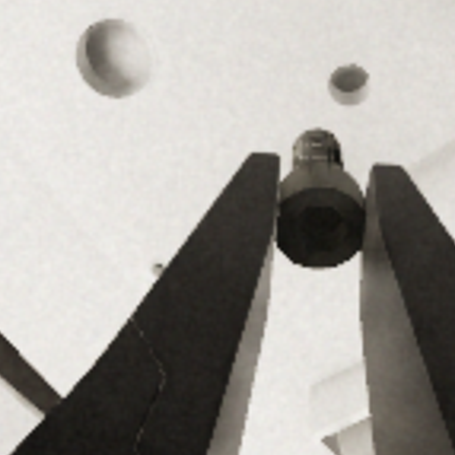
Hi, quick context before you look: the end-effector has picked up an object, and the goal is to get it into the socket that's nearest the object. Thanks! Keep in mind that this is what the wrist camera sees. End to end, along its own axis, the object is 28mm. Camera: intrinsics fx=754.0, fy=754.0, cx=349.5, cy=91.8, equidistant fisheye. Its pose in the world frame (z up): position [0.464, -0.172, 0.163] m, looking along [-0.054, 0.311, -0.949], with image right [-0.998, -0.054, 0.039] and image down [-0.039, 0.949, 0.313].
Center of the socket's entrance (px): [350, 85]
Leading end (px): [316, 149]
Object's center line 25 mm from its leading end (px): [319, 218]
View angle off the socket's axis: 17.9°
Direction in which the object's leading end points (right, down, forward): [-0.06, -0.30, 0.95]
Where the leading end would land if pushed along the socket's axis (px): [317, 88]
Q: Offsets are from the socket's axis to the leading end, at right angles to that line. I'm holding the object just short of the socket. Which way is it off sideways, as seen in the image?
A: Left.
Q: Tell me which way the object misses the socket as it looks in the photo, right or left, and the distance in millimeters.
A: Left, 7 millimeters
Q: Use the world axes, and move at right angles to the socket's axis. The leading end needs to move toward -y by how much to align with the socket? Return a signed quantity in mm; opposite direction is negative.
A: 1
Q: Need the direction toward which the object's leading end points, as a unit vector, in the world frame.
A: [0.02, 0.01, -1.00]
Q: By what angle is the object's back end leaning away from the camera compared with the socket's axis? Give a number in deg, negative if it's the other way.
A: -0.7
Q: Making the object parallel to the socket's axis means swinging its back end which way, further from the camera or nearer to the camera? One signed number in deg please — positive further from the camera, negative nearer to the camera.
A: 0.7
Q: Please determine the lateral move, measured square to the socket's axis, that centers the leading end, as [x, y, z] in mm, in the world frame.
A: [-6.9, -0.7, 0.0]
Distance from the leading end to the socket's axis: 7 mm
